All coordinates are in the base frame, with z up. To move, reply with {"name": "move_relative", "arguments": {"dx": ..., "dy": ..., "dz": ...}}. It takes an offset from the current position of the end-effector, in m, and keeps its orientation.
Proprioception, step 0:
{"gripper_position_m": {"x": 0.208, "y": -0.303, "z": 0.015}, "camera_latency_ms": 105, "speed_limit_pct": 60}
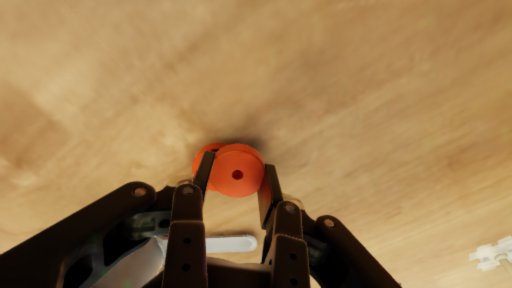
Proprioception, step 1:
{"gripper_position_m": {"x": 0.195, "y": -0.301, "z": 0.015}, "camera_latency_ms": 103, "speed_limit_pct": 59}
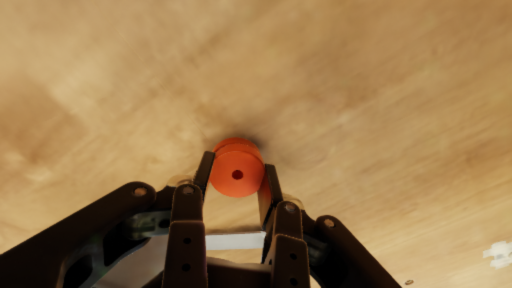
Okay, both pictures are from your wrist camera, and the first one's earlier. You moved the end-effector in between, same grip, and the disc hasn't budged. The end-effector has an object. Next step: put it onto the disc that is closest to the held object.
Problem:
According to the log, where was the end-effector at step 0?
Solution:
{"x": 0.208, "y": -0.303, "z": 0.015}
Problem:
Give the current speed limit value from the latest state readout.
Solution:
59%
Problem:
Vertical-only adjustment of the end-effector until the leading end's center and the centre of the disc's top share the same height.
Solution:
{"name": "move_relative", "arguments": {"dx": 0.000, "dy": 0.000, "dz": -0.002}}
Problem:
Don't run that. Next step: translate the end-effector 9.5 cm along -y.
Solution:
{"name": "move_relative", "arguments": {"dx": 0.000, "dy": -0.095, "dz": 0.000}}
